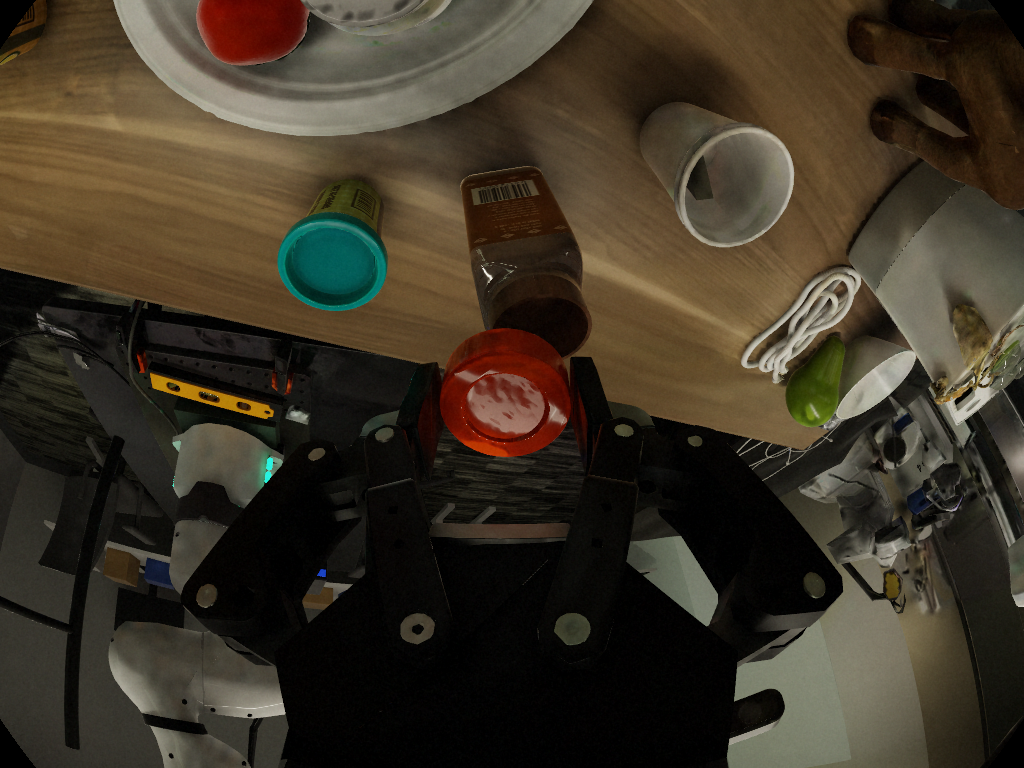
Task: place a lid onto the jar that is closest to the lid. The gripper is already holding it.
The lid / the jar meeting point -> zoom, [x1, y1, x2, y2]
[330, 220, 660, 550]
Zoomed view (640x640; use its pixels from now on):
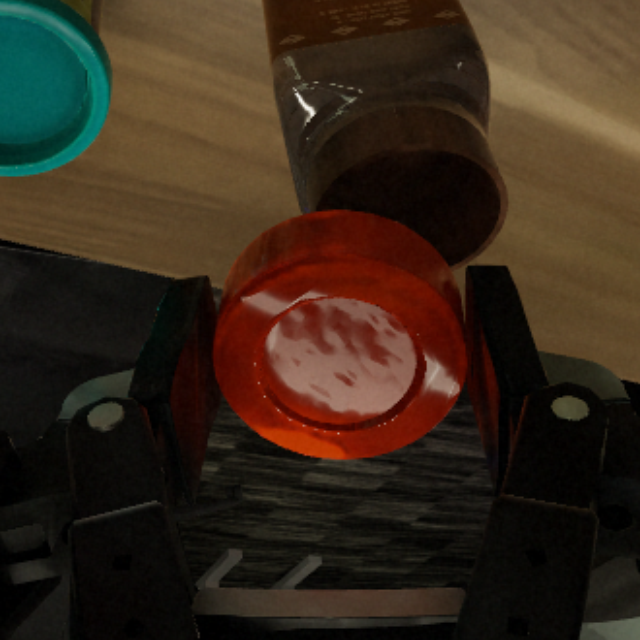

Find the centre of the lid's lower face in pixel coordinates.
(341, 318)

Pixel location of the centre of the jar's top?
(412, 219)

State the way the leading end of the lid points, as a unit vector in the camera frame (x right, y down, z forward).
[0.01, -0.54, 0.84]

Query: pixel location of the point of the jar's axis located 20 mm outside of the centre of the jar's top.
(435, 302)

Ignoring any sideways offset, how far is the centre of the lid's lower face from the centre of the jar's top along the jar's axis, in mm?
13 mm

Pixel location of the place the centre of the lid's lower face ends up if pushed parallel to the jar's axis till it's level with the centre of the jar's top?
(332, 264)

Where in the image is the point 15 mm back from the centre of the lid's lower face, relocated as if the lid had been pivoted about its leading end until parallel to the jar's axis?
(353, 386)

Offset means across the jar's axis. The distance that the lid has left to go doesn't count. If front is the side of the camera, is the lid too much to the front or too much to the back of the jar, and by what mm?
Too much to the back, 7 mm.

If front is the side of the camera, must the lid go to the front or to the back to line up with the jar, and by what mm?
To the front, 7 mm.

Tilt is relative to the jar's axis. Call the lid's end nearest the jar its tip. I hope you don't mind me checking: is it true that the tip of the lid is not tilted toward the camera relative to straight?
Yes

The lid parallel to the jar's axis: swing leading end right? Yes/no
no

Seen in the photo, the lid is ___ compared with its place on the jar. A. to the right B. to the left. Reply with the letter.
B
